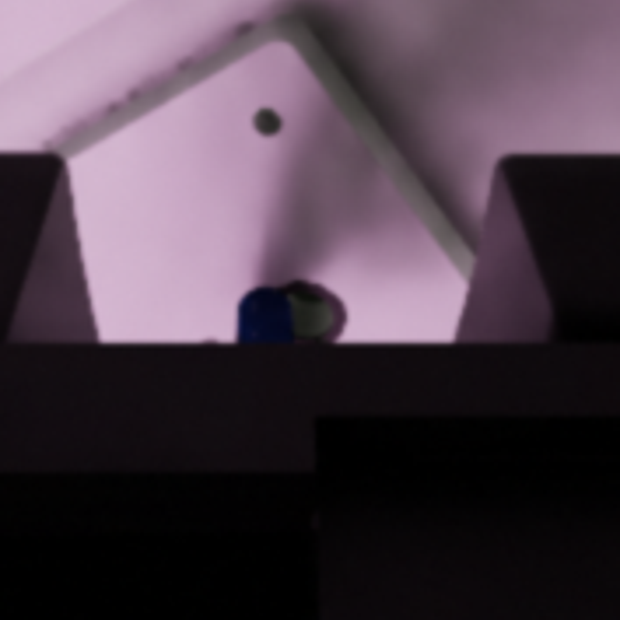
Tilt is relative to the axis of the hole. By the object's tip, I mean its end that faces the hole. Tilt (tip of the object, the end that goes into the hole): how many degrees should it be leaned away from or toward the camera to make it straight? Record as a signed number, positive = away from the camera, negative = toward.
-12.0°
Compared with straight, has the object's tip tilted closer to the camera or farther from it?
Farther from the camera.
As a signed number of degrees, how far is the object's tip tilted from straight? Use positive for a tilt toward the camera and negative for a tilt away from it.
-12.0°
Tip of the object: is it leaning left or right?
Left.
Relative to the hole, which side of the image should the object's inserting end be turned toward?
Right
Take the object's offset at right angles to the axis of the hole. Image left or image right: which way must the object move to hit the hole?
Image right
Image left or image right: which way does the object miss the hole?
Image left
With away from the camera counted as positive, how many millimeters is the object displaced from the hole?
-2.6 mm
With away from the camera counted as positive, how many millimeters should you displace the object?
2.6 mm
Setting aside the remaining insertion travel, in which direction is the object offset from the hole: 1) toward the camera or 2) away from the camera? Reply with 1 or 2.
1
